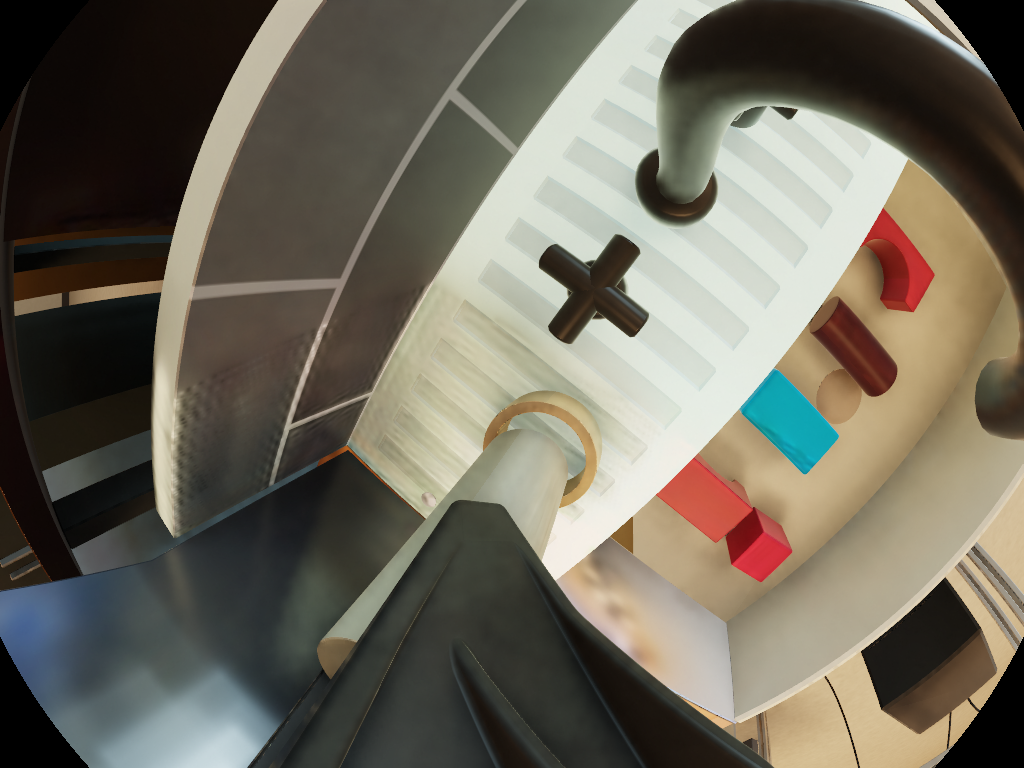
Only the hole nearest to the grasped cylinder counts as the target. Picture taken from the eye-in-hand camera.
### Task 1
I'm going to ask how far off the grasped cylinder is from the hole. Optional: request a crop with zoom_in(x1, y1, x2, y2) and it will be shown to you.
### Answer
zoom_in(460, 350, 660, 550)
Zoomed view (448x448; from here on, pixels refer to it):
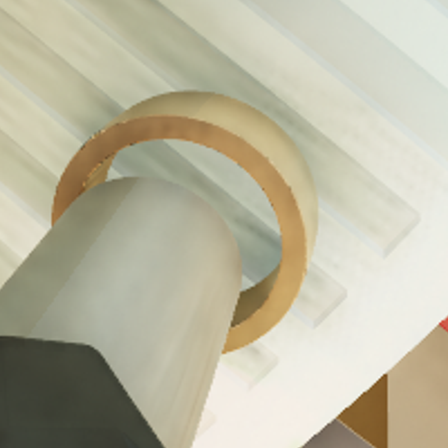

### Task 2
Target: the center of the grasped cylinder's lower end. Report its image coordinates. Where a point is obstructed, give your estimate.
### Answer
(145, 266)

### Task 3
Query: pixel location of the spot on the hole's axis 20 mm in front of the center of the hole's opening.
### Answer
(133, 302)

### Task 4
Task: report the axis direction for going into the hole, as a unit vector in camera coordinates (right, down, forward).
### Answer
[0.33, -0.22, 0.92]

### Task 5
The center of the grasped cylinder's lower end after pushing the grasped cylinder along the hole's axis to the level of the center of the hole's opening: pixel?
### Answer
(153, 255)

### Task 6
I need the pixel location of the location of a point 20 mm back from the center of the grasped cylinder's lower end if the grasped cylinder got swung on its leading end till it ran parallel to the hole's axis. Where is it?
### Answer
(99, 329)

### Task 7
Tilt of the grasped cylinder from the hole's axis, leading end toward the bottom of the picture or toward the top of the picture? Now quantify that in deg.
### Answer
Up, 1°

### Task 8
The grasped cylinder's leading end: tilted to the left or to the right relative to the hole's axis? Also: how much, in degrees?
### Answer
Left, 4°

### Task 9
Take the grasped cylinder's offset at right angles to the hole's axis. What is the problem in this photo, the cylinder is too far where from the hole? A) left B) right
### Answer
A

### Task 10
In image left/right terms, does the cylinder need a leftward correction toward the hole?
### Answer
No

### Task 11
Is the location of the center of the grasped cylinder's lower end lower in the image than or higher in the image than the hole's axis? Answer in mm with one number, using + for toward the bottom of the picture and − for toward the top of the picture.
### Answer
2.5

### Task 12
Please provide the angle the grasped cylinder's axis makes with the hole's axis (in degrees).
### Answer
4°
